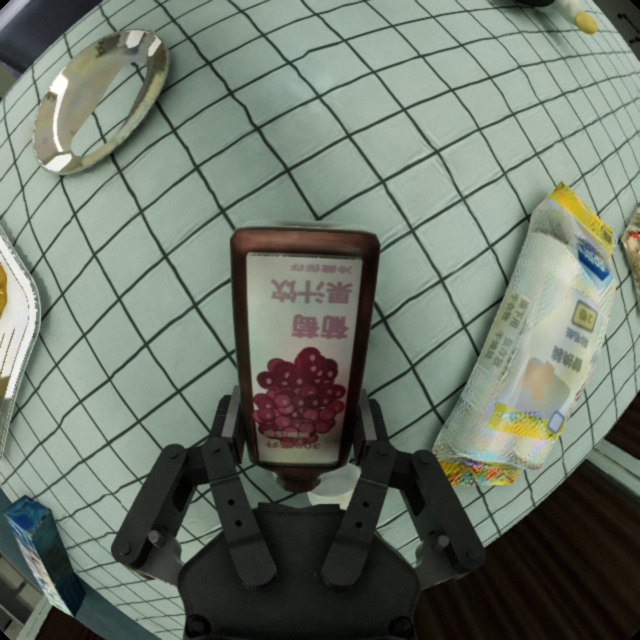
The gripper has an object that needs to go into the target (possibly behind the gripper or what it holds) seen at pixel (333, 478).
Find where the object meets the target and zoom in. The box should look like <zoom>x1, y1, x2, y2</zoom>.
<zoom>150, 310, 420, 580</zoom>
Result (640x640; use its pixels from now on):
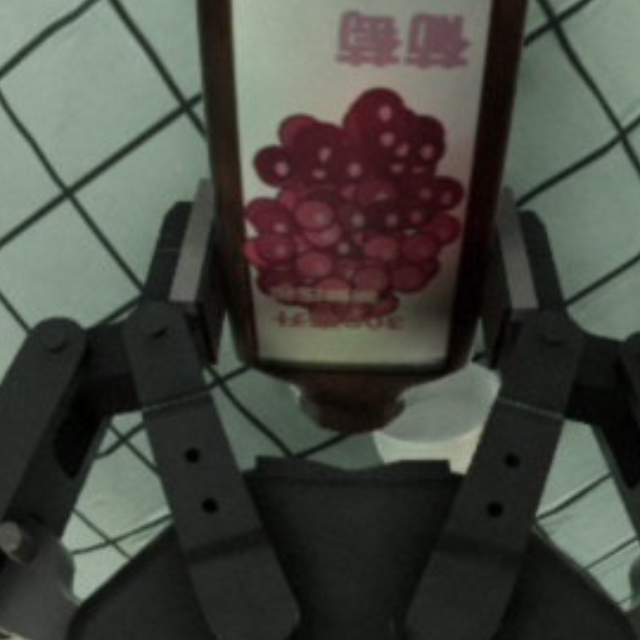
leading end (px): [351, 388]
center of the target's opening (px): [434, 398]
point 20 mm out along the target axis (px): [421, 341]
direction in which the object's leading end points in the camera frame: [-0.05, 0.91, 0.41]
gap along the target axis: 6.3 mm
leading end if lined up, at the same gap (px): [430, 381]
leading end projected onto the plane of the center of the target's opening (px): [356, 406]
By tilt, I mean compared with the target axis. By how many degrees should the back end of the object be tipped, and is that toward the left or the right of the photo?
11°, toward the left.
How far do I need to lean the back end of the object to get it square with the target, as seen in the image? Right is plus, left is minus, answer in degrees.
-11°
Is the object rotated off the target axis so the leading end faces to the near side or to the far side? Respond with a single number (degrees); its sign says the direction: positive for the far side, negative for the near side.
18
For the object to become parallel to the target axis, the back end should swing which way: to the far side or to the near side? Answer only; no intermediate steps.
far side
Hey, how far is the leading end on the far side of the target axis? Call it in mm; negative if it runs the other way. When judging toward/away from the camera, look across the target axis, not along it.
4.7
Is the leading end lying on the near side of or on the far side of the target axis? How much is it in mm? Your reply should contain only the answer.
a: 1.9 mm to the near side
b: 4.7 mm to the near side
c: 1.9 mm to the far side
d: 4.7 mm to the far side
d
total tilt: 20°
